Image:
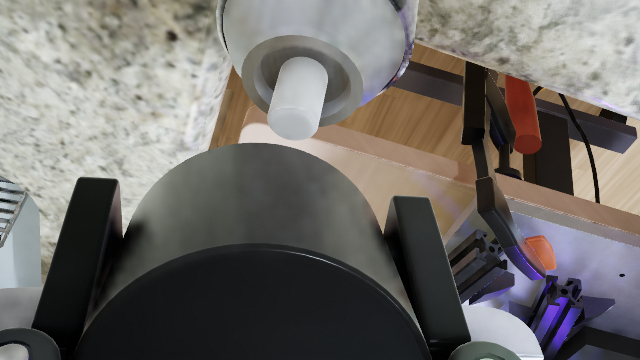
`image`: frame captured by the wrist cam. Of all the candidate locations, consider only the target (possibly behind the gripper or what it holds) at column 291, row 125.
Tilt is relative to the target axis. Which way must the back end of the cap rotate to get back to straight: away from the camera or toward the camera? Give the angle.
Away from the camera, 34°

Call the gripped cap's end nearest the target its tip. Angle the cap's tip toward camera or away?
toward

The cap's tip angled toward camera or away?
away

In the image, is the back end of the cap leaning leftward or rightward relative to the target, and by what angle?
Rightward, 6°
